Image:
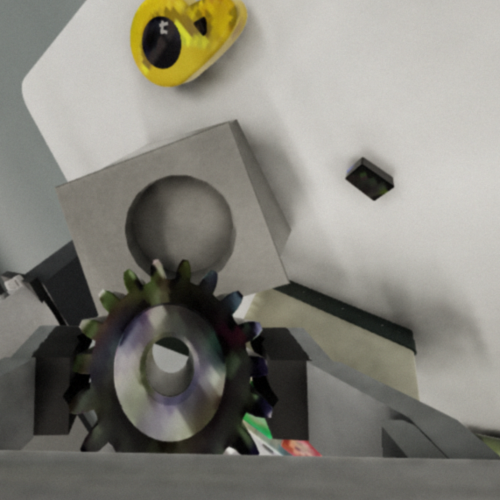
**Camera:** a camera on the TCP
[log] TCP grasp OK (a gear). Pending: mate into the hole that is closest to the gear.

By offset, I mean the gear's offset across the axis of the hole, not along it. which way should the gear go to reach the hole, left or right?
left
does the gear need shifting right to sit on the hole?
no
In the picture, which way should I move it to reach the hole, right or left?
left
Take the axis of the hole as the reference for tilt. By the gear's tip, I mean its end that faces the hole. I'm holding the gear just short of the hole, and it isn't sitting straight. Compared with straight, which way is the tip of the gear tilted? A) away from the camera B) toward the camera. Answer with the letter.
A
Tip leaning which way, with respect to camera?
Away from the camera.
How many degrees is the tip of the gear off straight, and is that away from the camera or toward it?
28.8°, away from the camera
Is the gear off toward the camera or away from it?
away
